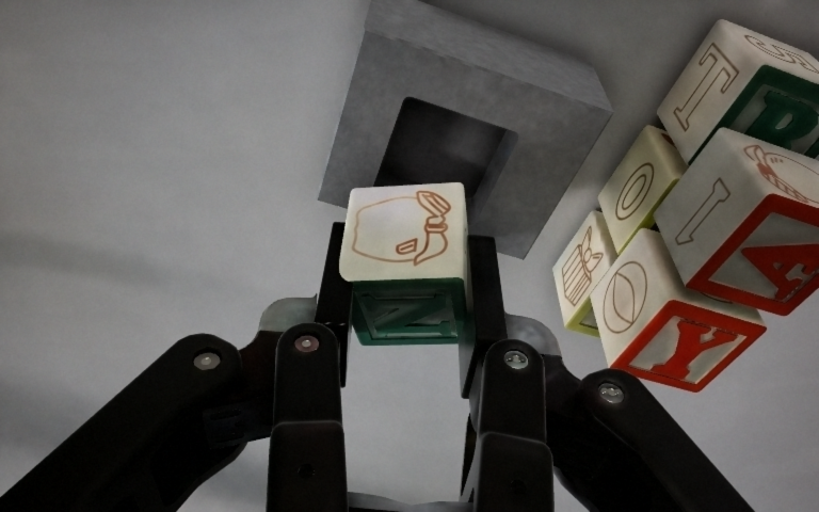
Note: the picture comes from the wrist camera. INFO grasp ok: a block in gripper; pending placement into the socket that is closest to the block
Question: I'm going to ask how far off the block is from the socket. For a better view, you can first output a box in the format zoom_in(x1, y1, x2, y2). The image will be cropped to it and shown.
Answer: zoom_in(240, 10, 590, 360)
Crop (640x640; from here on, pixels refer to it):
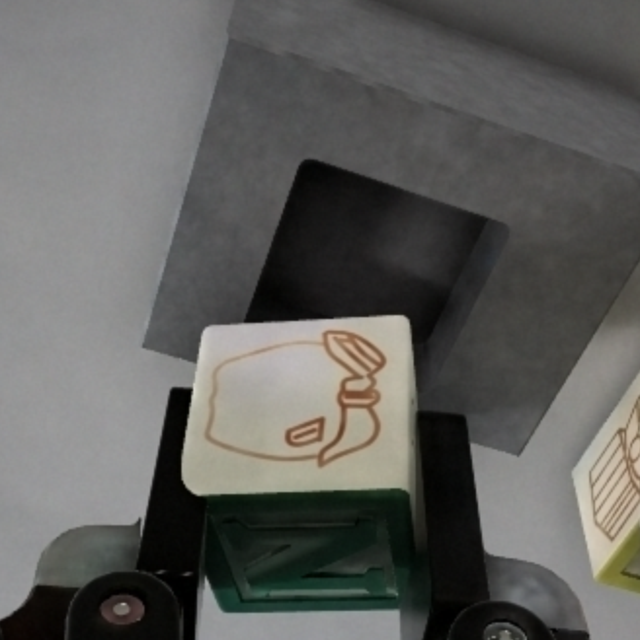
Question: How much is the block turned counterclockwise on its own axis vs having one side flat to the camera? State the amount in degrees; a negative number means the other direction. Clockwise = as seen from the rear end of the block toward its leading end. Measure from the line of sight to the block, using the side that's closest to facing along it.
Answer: 10
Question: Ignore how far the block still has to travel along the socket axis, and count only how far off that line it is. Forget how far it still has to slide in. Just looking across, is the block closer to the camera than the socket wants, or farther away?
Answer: farther away
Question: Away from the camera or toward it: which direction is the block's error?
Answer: Away from the camera.
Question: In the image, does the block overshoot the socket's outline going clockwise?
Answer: No.
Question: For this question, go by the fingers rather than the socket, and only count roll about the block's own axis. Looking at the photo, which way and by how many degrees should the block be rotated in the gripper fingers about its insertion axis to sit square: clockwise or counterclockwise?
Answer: clockwise, 13°
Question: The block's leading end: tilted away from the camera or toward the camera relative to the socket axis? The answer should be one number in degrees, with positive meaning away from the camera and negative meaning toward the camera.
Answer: -12
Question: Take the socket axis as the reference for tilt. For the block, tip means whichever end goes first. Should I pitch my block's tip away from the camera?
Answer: Yes.
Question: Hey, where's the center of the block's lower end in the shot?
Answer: [317, 386]
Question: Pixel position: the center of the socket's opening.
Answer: [370, 284]
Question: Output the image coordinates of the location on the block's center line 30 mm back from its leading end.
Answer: [307, 556]
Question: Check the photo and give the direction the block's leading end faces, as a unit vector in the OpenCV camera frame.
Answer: [0.05, -0.80, 0.60]
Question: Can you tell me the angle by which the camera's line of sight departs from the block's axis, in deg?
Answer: 50 degrees
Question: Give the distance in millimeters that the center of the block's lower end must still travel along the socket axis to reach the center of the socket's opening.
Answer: 7.5 mm
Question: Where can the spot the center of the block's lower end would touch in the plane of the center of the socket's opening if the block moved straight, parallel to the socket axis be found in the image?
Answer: [319, 356]
